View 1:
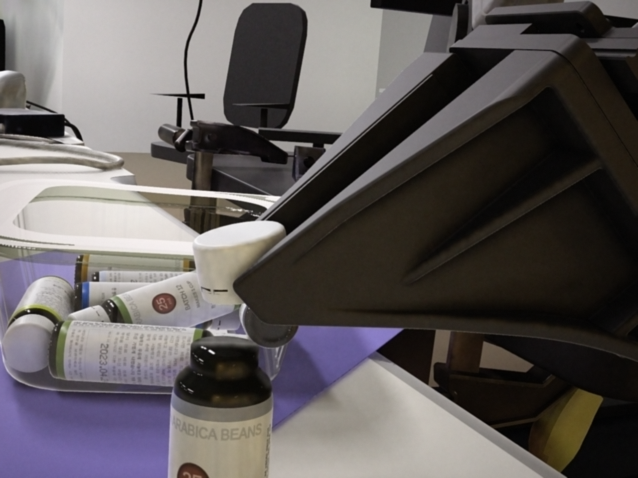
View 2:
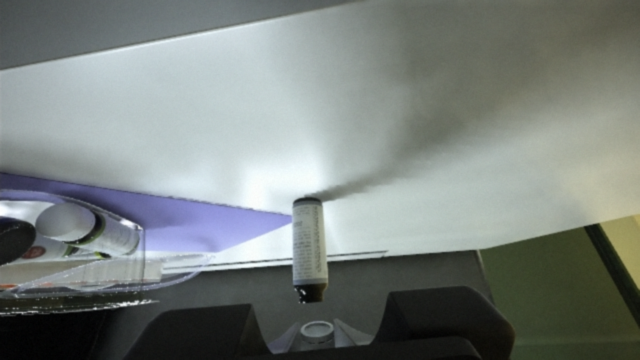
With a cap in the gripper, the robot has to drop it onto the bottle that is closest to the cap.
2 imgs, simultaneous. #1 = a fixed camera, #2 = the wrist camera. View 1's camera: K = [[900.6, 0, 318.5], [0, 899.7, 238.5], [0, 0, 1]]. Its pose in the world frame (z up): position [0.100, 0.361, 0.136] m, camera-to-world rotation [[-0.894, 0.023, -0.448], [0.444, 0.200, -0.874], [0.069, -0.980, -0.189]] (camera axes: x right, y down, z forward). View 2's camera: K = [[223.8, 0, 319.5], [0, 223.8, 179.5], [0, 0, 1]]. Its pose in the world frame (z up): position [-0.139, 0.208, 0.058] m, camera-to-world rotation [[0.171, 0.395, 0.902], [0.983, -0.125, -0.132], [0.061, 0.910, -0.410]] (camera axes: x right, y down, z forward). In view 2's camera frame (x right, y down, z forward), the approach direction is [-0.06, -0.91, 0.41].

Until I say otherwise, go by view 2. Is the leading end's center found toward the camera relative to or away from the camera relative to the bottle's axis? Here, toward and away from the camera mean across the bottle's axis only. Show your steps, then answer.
View 2: leading end at x=317, y=328, bottle at x=311, y=301
View 1: leading end at x=248, y=289, bottle at x=225, y=346
Let g be the gap along the axis, d the offset away from view 2's camera, and s the offset to the right in view 2
s ≈ 2.9 mm
In view 2 it looks 14.8 mm out along the axis: 1.0 g - 0.07 d = 14.8
In view 1 it looks 4.5 mm across the axis (right is positive): -0.98 d + 0.17 s = 4.5
Solving: g = 14.5 mm, d = -4.1 mm
=> toward

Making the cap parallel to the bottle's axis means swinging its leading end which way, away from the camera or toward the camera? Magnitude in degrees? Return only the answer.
away, 13°

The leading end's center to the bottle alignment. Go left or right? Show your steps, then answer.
Leading end at x=317, y=328, bottle at x=311, y=301
Gap along the axis ≈ 14.6 mm
Pushed straight on, it lands at x=316, y=301
Its miss has a component of 4.5 px right
Scale that way ≈ 1.53 px/mm
Offset = 4.5 / 1.53 = 2.9 mm
=> left

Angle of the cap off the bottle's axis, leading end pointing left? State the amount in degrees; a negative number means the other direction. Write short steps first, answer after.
Leading end at x=317, y=328
10 mm back along its center line: x=318, y=346
If it were straight, that would be at x=318, y=348
The difference has a component of 0.1 px right
At about 1.65 px/mm, that's 0.1 / 1.65 = 0.1 mm
Its rear end leans asin(0.1 / 10) = 1° that way, so its leading end points left
=> 1
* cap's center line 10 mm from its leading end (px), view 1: x=240, y=247
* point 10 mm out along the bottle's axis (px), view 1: x=227, y=304
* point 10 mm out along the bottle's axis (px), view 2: x=312, y=319
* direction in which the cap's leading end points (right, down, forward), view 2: [-0.06, -0.98, 0.19]
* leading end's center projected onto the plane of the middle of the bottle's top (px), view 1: x=244, y=349

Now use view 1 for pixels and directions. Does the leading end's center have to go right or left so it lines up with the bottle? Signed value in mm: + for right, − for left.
-4.6
